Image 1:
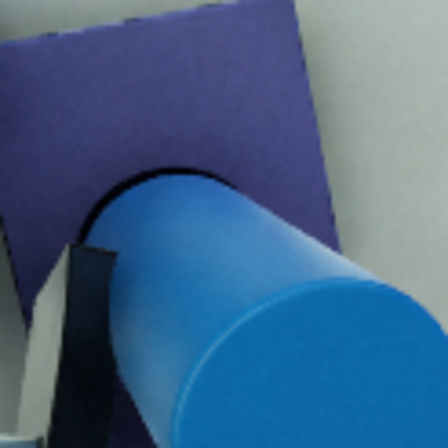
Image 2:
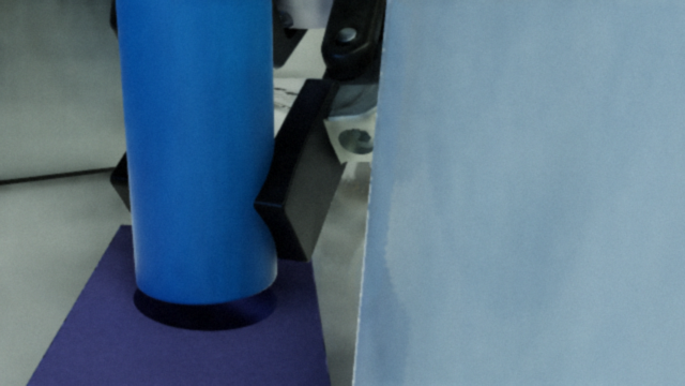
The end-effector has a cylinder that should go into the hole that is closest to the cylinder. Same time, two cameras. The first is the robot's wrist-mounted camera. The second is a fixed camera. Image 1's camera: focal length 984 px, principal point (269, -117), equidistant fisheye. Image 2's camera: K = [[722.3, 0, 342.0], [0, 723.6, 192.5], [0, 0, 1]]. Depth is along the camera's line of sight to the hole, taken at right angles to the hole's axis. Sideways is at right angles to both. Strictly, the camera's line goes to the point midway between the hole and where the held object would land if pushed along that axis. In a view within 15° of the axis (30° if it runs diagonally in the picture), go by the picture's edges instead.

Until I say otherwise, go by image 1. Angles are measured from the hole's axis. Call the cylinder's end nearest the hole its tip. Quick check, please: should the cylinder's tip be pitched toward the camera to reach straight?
No

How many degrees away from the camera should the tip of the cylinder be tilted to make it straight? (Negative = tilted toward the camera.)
3°

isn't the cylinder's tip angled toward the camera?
yes

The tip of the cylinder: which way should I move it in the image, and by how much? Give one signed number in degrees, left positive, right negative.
-5°

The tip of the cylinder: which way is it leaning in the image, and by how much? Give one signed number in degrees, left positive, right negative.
5°

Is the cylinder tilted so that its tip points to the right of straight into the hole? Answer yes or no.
no
